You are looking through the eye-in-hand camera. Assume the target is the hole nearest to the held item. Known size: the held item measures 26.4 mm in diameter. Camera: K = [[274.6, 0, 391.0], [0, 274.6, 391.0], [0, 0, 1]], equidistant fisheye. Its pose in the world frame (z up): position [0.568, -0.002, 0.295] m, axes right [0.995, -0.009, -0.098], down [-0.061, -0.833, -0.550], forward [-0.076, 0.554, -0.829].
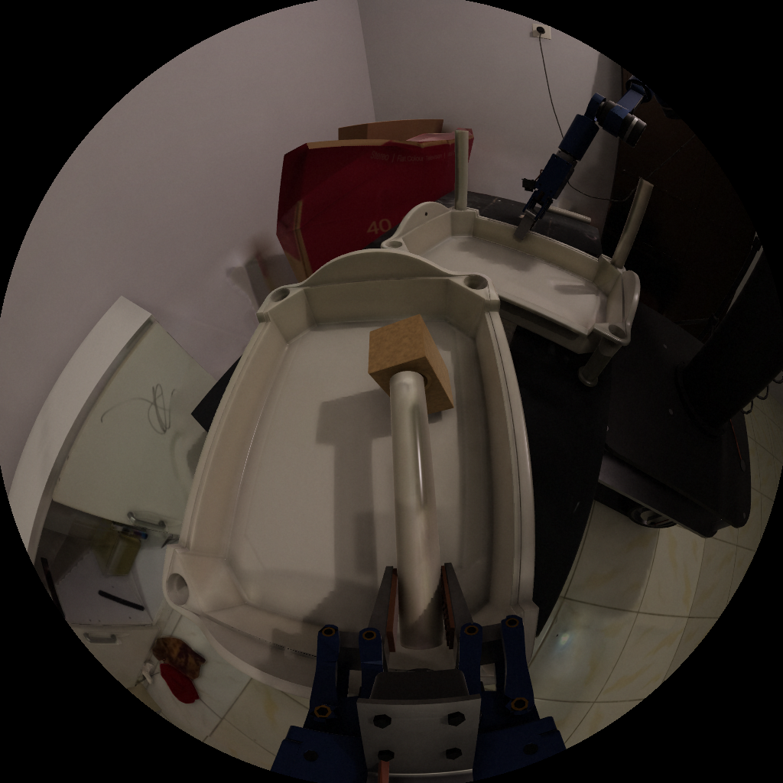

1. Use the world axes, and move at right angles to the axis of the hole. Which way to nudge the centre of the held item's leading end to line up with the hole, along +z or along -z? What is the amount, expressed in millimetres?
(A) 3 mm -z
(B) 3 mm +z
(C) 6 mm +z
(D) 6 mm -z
D
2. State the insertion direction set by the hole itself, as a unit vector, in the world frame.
[-0.01, 1.00, 0.00]
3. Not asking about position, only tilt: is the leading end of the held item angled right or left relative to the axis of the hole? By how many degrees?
1° left
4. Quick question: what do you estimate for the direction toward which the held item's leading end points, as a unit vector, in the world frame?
[-0.02, 1.00, 0.04]
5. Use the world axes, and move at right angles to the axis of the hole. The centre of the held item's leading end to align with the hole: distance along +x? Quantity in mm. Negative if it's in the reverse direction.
3
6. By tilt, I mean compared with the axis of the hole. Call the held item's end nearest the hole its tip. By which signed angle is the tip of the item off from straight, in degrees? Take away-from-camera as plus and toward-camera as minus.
-2°
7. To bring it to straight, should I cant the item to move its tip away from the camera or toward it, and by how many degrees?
Tip away from the camera, 2°
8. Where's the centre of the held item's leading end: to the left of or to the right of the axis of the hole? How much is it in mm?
3 mm left
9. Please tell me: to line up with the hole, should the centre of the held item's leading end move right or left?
Right
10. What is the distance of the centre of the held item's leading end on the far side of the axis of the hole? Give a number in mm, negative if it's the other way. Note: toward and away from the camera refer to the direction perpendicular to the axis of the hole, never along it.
-6
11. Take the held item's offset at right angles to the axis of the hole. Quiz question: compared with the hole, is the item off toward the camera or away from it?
Toward it
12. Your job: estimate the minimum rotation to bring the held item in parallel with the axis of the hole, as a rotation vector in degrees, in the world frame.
[-2, 0, -1]
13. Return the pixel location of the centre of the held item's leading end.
[406, 380]
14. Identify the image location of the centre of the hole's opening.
[410, 382]
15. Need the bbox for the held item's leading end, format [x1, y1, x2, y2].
[389, 370, 423, 389]
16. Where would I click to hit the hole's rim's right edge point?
[427, 381]
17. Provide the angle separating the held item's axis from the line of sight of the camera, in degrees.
56
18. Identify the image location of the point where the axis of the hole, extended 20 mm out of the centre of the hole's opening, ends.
[412, 404]
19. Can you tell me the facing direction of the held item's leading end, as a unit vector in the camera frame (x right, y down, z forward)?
[-0.04, -0.85, 0.53]
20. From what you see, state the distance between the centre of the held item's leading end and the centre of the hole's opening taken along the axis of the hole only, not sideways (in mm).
2
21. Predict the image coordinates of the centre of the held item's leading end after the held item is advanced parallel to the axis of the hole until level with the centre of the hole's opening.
[406, 378]
